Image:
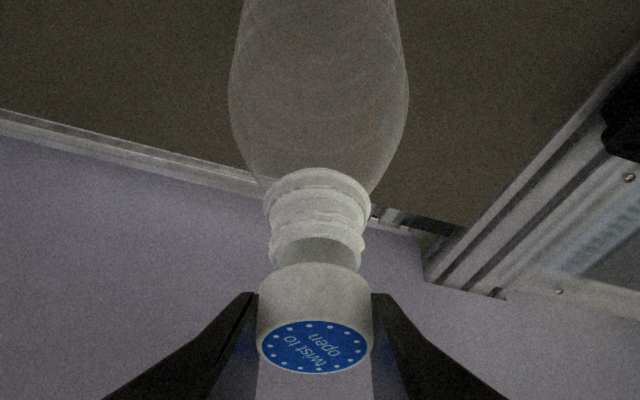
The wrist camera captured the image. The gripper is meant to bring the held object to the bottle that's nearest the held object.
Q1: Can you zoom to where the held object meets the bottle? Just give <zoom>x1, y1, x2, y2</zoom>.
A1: <zoom>230, 210, 400, 380</zoom>
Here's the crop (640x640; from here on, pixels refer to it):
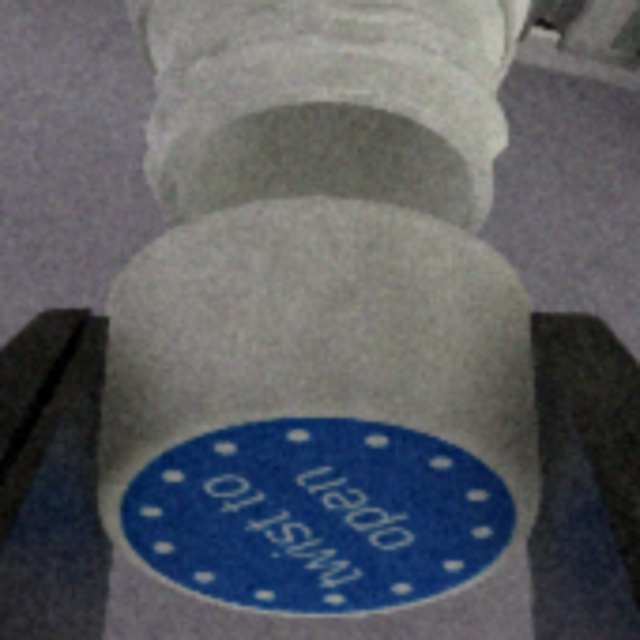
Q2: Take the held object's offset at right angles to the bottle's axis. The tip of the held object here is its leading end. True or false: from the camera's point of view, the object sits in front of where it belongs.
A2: False
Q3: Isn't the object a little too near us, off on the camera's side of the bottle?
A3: No
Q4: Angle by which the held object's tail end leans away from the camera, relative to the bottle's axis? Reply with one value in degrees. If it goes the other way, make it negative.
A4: -1.2
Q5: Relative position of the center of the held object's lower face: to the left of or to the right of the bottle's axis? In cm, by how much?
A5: left, 0.02 cm
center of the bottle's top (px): [325, 198]
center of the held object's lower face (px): [319, 324]
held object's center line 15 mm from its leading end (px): [317, 515]
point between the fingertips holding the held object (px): [319, 295]
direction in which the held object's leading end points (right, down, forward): [0.00, -0.73, 0.69]
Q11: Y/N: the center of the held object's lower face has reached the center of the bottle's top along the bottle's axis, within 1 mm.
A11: no
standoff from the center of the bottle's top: 0.96 cm
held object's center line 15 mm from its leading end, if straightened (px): [316, 517]
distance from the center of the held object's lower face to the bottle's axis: 0.20 cm
